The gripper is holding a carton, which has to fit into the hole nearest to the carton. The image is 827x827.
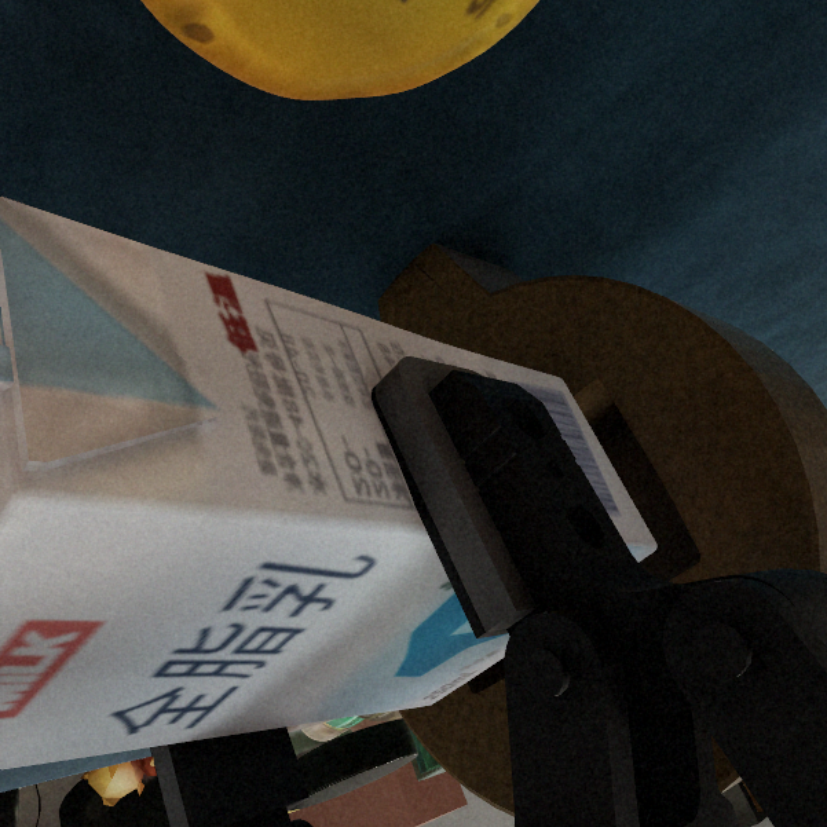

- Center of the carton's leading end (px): (495, 546)
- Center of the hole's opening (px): (532, 543)
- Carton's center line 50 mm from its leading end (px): (300, 535)
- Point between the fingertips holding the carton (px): (294, 519)
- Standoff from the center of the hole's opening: 22.0 mm
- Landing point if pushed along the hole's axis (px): (555, 542)

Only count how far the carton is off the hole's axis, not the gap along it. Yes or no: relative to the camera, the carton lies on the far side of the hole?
No

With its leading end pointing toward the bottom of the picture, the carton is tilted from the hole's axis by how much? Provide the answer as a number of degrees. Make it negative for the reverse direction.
4

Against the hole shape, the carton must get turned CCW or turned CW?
CW

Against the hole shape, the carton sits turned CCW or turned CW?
CCW
